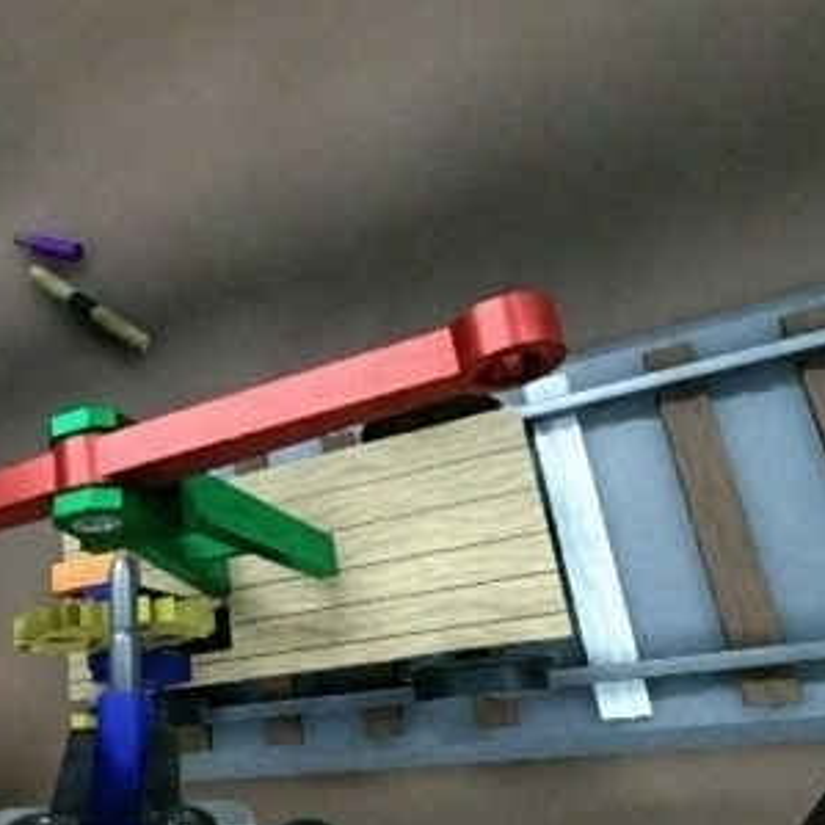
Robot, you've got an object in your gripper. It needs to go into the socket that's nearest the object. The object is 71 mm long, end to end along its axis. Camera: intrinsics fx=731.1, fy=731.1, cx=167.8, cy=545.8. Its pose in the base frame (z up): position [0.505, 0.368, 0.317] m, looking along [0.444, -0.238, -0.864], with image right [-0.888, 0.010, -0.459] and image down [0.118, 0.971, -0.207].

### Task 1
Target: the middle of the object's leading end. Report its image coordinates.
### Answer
x=122, y=558
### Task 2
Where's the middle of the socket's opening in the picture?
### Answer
x=97, y=524
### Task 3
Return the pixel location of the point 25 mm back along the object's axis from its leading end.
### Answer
x=124, y=664
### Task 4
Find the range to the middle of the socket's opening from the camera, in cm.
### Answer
17.9 cm
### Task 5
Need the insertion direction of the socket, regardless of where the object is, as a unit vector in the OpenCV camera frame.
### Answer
[-0.09, -0.96, 0.27]
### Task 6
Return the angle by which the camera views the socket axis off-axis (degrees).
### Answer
72 degrees
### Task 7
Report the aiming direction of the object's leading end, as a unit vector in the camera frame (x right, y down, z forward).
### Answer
[-0.03, -0.97, 0.25]
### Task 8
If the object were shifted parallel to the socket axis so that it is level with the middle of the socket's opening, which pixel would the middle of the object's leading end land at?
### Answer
x=119, y=519
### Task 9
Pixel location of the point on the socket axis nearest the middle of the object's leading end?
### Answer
x=99, y=563
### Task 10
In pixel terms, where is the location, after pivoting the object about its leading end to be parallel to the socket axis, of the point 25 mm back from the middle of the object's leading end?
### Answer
x=130, y=664
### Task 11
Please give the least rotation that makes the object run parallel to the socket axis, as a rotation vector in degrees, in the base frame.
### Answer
[-1, 0, 3]
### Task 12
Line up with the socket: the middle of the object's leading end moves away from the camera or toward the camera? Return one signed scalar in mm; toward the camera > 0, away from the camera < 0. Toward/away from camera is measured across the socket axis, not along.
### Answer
-2.7
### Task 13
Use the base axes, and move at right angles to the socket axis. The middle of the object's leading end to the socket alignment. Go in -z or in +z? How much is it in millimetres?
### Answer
+z, 0.5 mm
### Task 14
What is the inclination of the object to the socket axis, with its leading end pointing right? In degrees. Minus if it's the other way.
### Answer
3
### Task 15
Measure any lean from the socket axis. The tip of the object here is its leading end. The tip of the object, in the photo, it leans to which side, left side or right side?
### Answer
right
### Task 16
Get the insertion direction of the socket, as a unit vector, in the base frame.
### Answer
[0.08, -1.00, 0.01]
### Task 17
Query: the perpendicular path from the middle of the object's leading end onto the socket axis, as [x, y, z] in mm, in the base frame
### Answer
[6.1, 0.5, 0.5]
